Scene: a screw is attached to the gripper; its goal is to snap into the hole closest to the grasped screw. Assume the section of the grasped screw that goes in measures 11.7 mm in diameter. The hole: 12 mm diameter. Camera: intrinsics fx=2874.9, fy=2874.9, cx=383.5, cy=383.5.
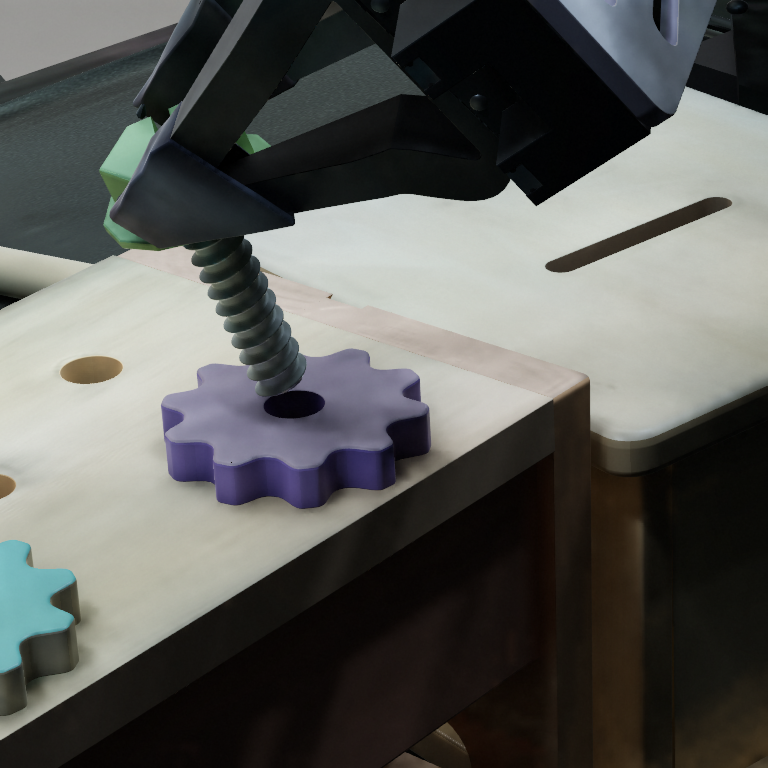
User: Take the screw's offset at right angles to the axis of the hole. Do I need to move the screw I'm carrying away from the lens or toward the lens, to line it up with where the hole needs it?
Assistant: I need to move it toward the lens.
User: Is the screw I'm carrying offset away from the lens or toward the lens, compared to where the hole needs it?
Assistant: It's offset away from the lens.
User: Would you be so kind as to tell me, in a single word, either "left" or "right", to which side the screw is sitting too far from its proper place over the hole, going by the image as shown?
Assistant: left
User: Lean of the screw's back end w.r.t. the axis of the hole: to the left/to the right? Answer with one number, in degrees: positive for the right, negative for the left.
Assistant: -18.0
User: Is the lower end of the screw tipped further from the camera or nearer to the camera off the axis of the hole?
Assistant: Further
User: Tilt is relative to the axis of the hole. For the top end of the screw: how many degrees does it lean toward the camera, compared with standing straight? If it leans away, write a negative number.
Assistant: +7.0°
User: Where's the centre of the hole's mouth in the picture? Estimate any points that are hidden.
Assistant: [294, 403]
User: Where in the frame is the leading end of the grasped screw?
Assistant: [281, 383]
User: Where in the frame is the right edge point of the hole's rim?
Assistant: [325, 401]
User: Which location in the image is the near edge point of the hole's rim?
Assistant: [295, 418]
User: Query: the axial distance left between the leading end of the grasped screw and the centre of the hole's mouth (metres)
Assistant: 0.0040
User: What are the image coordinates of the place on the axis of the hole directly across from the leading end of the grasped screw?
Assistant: [292, 385]
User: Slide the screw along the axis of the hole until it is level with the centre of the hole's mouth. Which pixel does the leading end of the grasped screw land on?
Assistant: [283, 401]
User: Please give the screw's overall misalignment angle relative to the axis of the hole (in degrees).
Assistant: 19.3
